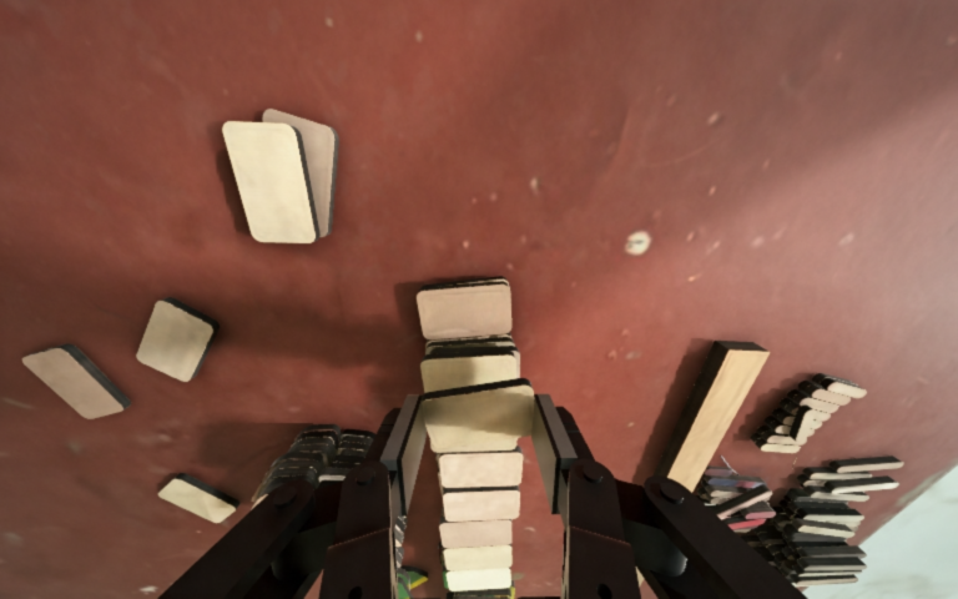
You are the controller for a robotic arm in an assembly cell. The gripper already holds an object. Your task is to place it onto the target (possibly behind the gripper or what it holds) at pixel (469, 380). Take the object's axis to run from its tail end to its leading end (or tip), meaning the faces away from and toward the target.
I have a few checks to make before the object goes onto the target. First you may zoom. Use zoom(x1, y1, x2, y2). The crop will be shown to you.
zoom(390, 310, 600, 520)
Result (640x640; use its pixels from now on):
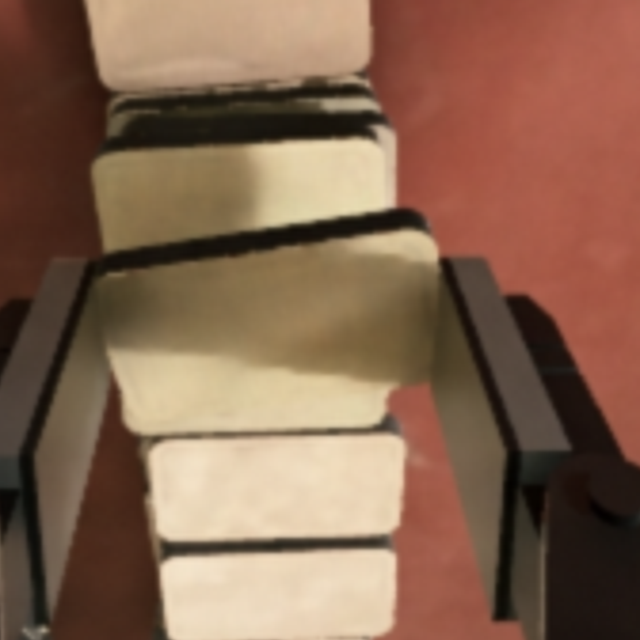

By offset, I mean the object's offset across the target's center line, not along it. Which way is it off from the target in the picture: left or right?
Right

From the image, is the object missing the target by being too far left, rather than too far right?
No

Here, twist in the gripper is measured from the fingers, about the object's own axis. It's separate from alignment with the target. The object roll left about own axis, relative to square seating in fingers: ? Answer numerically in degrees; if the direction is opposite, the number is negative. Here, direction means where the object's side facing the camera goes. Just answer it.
10

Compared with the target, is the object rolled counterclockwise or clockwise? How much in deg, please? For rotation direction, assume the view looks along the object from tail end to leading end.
Counterclockwise, 8°

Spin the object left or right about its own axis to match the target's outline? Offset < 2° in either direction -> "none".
Right

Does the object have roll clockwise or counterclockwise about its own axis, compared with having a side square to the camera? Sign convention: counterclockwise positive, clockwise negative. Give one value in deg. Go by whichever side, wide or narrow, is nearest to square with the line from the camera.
10
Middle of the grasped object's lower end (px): (273, 305)
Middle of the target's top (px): (241, 216)
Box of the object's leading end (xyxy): [86, 202, 448, 397]
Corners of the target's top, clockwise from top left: (86, 152), (384, 135), (384, 275), (109, 290)
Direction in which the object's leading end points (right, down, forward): [-0.01, -0.40, 0.92]
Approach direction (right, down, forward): [-0.02, -0.40, 0.92]
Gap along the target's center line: 22 mm
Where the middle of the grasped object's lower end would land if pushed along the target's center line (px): (270, 208)
